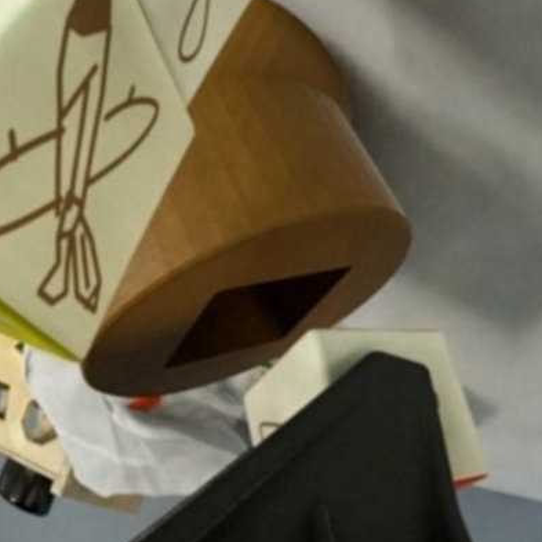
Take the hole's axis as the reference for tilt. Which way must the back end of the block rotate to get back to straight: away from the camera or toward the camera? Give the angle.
Away from the camera, 9°
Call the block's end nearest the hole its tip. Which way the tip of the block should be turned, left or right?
It should be turned to the left.
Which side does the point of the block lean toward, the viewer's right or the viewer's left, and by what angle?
The viewer's right, 12°
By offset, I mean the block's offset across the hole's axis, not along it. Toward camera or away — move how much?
14 mm away from the camera.
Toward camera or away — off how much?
14 mm toward the camera.
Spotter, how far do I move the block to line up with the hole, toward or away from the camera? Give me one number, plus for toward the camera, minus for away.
-14 mm
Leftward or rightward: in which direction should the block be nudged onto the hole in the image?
Leftward
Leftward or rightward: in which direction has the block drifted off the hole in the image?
Rightward
